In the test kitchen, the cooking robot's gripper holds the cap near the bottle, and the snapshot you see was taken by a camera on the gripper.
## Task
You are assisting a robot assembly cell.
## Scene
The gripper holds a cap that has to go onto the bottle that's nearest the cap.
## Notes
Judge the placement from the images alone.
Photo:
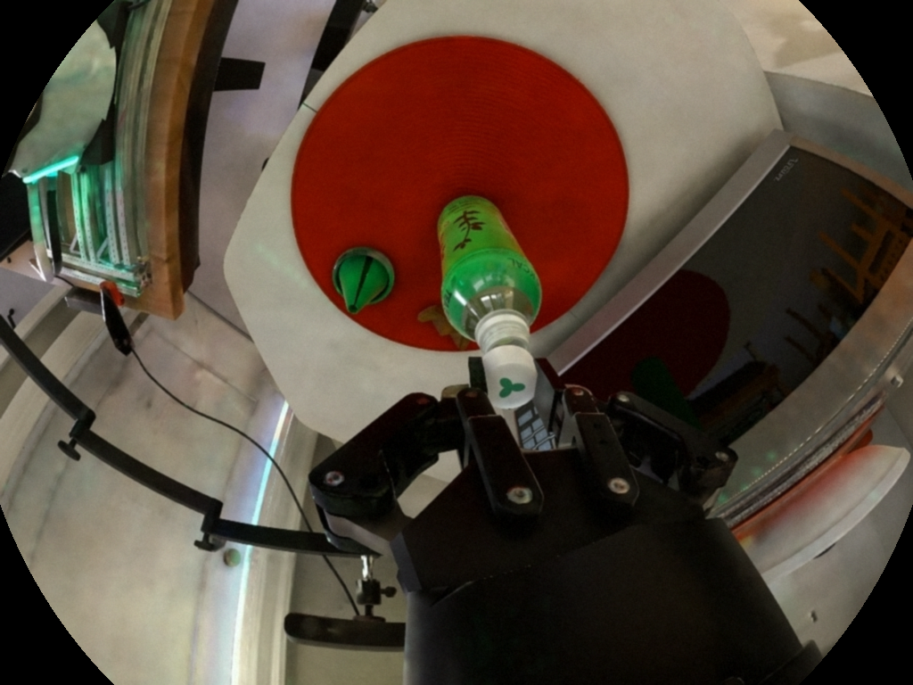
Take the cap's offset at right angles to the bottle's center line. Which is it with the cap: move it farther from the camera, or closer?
Move it closer to the camera, 2 mm.
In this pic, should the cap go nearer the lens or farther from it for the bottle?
Nearer
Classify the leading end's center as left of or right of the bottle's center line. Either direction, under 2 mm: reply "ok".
Left
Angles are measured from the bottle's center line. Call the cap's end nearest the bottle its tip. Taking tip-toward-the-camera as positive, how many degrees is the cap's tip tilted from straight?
-9 degrees
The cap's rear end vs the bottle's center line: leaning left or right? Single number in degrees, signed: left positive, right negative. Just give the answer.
1
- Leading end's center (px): (506, 368)
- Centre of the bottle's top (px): (508, 354)
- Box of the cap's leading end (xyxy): [477, 344, 534, 390]
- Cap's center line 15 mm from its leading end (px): (509, 386)
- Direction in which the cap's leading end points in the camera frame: [-0.01, -0.53, 0.85]
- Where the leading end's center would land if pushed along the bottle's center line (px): (503, 358)
